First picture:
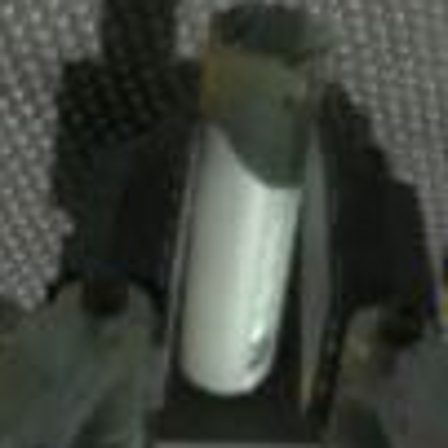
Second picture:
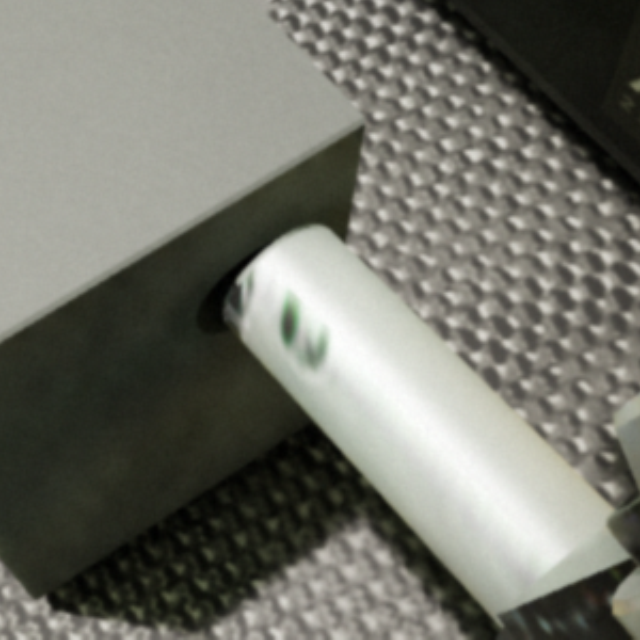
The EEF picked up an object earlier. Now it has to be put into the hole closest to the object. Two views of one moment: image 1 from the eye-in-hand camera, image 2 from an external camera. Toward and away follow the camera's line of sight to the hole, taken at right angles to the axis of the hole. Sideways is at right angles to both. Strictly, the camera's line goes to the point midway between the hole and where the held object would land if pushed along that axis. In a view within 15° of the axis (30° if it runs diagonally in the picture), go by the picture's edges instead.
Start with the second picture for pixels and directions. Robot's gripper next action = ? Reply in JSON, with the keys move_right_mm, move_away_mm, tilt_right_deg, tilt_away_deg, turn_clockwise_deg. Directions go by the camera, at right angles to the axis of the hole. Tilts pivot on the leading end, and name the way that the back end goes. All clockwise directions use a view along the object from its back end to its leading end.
{"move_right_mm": -2.4, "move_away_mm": 4.3, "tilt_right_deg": -4, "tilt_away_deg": -3, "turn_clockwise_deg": 0}
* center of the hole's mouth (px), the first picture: (226, 347)
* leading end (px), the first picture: (224, 360)
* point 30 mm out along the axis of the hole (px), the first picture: (256, 235)
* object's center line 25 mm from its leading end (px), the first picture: (237, 265)
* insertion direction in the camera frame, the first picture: [-0.21, 0.76, 0.62]
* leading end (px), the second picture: (272, 271)
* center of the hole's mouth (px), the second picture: (258, 284)
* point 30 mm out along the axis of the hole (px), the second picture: (409, 474)
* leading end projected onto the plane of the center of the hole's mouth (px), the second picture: (265, 262)
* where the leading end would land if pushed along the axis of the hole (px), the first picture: (223, 366)
